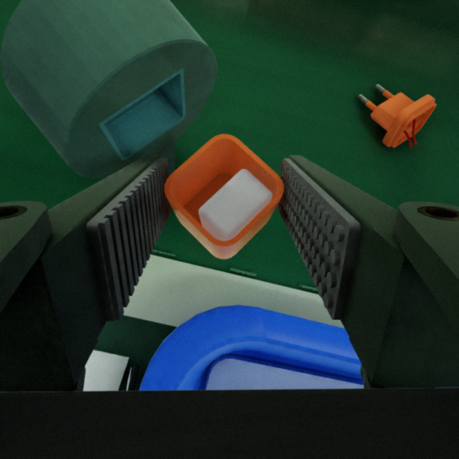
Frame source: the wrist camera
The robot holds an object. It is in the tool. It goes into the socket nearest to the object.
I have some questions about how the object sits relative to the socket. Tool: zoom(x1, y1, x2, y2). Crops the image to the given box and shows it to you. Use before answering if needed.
zoom(30, 10, 300, 280)
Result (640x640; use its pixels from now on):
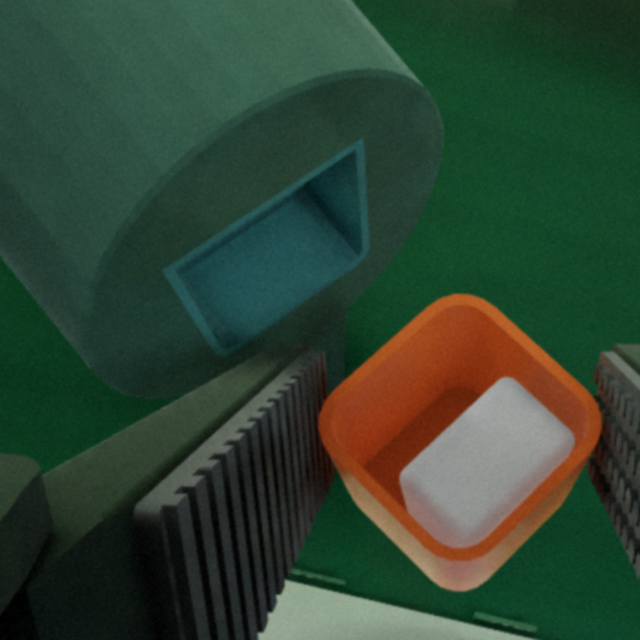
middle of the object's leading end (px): (391, 391)
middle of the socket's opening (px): (283, 262)
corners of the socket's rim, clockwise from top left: (174, 269), (355, 149), (363, 256), (225, 353)
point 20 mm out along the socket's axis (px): (355, 349)
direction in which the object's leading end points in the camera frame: [-0.71, -0.69, 0.15]

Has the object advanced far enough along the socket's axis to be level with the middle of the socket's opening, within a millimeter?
no
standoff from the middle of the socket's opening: 31 mm
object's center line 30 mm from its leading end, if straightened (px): (504, 529)

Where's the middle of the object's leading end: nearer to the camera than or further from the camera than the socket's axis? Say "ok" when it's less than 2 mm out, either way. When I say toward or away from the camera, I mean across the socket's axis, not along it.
nearer

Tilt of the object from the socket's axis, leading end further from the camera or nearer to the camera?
further

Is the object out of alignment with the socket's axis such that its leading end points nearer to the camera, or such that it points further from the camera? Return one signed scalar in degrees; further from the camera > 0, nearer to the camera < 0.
+6

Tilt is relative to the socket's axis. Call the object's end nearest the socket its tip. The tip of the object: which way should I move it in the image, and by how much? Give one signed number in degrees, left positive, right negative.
-7°

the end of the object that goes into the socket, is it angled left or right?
left
